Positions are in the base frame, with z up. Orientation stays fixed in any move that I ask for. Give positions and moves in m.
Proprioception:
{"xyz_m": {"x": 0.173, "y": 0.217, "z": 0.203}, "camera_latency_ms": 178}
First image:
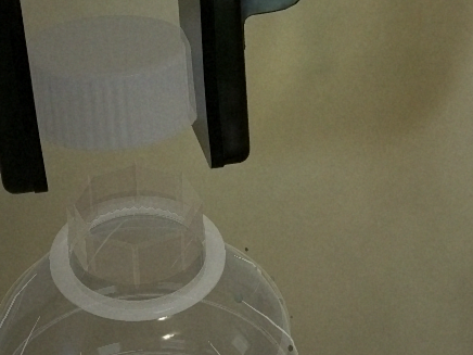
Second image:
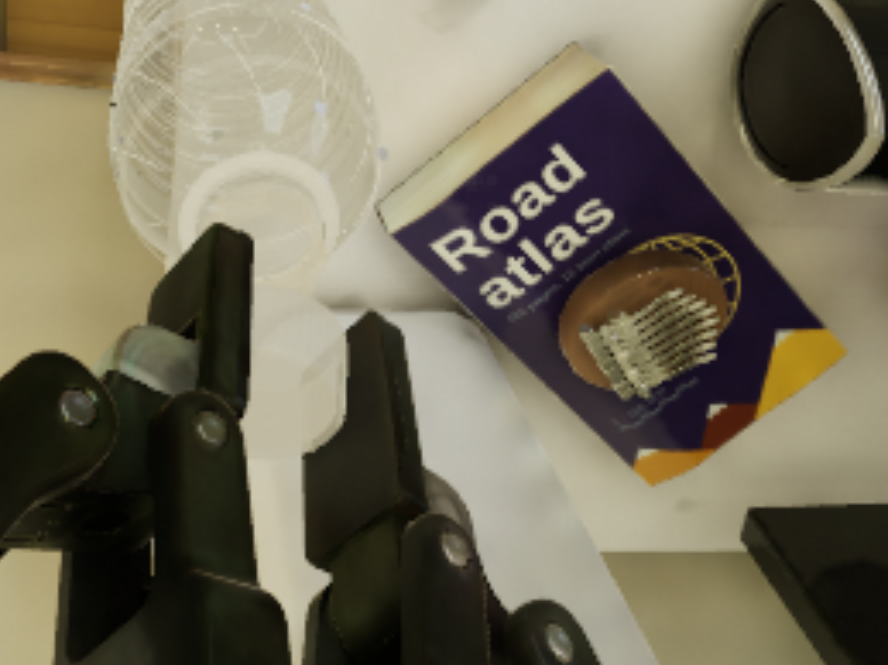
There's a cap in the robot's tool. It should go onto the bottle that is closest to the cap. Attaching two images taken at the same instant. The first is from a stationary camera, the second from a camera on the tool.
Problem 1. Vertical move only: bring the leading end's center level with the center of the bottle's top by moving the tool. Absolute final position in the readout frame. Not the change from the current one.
{"x": 0.173, "y": 0.217, "z": 0.187}
